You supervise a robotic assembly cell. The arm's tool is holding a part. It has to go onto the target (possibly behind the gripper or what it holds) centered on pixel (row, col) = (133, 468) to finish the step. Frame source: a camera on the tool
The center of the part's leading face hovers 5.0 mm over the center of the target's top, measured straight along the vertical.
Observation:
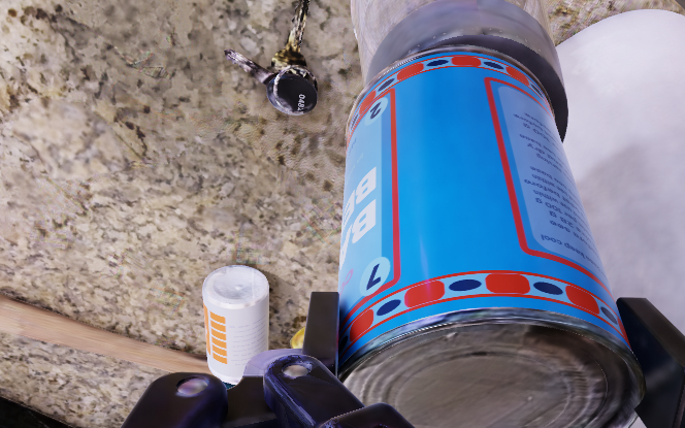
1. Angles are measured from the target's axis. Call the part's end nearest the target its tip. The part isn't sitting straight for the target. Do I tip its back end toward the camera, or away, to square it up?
Toward

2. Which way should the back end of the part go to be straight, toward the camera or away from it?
Toward the camera, by 6.2°.

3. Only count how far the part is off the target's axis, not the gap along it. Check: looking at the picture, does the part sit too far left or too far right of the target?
Too far left
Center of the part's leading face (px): (448, 141)
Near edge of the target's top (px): (454, 37)
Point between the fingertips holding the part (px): (469, 312)
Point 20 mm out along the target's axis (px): (473, 161)
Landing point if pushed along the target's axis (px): (447, 134)
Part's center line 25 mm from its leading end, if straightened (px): (453, 179)
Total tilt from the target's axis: 6.2°
